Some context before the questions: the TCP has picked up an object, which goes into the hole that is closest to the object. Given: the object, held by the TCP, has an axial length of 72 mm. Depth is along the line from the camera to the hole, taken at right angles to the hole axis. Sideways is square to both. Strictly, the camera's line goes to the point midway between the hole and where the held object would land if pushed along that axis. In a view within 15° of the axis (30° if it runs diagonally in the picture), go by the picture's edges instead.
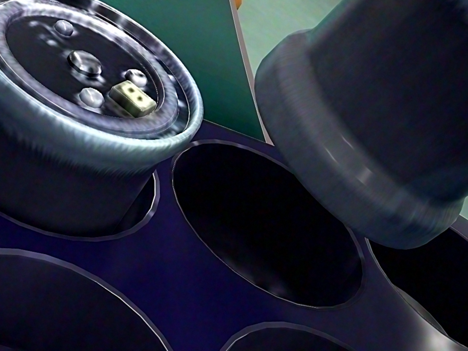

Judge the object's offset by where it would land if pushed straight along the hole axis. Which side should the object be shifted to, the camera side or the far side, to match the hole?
The far side, 12.2 mm.
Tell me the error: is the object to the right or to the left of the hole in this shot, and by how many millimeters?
To the right, 5.0 millimeters
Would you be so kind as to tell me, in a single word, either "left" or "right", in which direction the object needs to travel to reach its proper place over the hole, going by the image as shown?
left
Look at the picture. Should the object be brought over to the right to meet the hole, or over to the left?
left
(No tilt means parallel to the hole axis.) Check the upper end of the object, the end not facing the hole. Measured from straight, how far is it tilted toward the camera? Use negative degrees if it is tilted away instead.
3°
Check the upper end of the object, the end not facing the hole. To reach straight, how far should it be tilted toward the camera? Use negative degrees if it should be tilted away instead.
-3°
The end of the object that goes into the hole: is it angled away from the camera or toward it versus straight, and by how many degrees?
Away from the camera, 3°
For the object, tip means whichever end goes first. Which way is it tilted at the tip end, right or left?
left
